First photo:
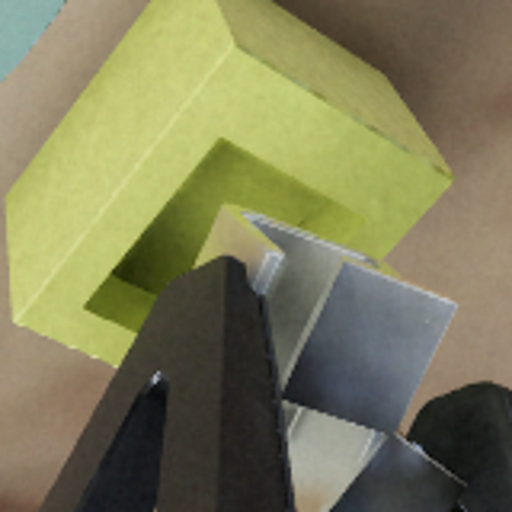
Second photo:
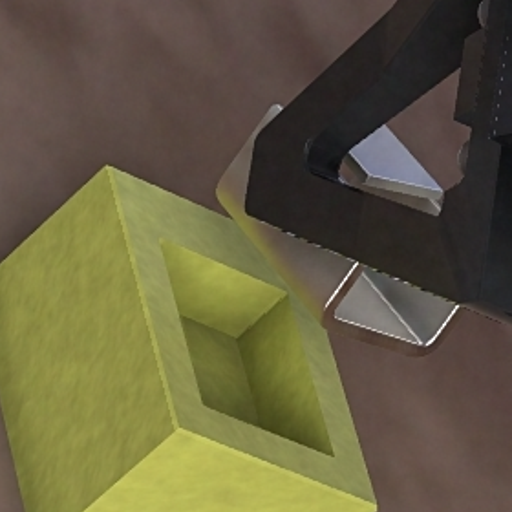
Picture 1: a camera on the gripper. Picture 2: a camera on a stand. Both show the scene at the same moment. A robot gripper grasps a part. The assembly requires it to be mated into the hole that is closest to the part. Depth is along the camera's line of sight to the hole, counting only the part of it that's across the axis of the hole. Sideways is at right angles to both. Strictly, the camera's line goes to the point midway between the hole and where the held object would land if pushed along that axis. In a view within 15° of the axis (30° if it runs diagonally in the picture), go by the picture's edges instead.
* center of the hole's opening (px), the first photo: [224, 263]
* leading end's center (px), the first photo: [247, 338]
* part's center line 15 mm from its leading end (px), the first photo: [294, 393]
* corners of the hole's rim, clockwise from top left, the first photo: [220, 136], [367, 219], [228, 375], [81, 308]
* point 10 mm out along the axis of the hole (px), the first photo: [239, 308]
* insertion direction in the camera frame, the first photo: [-0.18, -0.50, 0.85]
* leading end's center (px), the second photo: [316, 280]
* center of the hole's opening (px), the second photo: [246, 347]
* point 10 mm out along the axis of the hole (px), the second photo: [290, 308]
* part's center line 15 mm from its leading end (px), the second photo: [373, 201]
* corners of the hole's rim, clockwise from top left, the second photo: [158, 236], [287, 291], [335, 458], [202, 405]
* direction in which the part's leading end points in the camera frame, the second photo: [-0.56, 0.77, 0.29]
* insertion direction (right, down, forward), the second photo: [-0.66, 0.58, 0.48]
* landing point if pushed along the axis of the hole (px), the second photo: [243, 345]
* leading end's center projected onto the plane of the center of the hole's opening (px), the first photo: [222, 261]

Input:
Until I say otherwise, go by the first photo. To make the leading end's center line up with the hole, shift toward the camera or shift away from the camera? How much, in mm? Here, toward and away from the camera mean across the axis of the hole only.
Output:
0.6 mm away

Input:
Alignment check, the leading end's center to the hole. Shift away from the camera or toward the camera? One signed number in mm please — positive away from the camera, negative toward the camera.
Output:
0.6

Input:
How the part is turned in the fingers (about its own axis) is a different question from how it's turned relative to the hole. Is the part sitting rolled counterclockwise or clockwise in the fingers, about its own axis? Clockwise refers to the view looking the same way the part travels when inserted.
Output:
counterclockwise

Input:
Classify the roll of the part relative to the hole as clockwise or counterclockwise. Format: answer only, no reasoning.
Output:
counterclockwise

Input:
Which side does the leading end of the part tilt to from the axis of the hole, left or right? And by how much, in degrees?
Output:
12° left

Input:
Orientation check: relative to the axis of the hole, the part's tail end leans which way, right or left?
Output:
right

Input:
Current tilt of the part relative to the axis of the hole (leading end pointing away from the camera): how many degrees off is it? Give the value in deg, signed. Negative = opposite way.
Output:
11

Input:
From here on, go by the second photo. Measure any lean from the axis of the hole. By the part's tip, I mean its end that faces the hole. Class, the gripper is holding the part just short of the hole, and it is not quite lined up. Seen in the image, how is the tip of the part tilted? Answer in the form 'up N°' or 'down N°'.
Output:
down 12°
